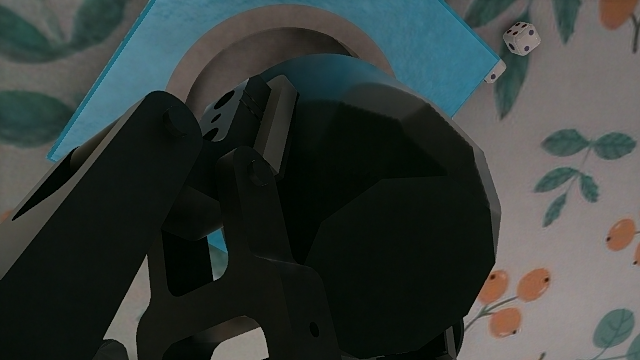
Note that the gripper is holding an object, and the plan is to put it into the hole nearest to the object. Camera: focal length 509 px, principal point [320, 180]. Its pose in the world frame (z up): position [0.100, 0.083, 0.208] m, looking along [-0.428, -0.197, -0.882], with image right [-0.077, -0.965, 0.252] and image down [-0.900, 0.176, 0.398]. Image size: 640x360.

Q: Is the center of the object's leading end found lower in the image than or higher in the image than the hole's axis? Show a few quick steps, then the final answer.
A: Leading end at [320, 166], hole at [287, 133]
Gap along the axis ≈ 22.2 mm
Pushed straight in, it lands at [305, 144]
Its miss has a component of 12.3 px toward the bottom of the picture
Scale that way ≈ 2.49 px/mm
Offset = 12.3 / 2.49 = 4.9 mm
Final answer: lower

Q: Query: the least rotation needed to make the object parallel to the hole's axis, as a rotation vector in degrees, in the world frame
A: [-2, 0, 0]

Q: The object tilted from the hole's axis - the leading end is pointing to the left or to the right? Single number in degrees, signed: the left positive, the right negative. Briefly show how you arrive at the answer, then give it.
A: Leading end at [320, 166]
50 mm back along its center line: [373, 236]
If it were straight, that would be at [369, 239]
The difference has a component of 4.8 px to the right
At about 3.7 px/mm, that's 4.8 / 3.7 = 1.3 mm
Its back end leans asin(1.3 / 50) = 1° that way, so its leading end points to the left
Final answer: 1

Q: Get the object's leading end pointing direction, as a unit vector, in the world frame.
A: [-0.01, 0.03, -1.00]

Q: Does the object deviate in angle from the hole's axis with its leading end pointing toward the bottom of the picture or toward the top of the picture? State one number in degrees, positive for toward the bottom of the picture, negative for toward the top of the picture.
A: 1

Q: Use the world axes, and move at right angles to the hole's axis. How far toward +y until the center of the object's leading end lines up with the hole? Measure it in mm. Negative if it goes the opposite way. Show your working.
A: Move to the right ≈ -6.8 mm, along [-0.08, -1.00, 0.00]
Move toward the bottom of the picture ≈ -5.0 mm, along [-1.00, 0.08, 0.00]
y: -6.8 × -1.0 + -5.0 × 0.08 = 6.4 mm
Final answer: 6.4
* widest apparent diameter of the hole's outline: 207 px
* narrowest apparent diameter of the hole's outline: 193 px
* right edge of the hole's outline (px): [384, 125]
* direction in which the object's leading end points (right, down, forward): [-0.28, -0.39, 0.88]
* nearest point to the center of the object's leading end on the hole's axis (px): [300, 154]
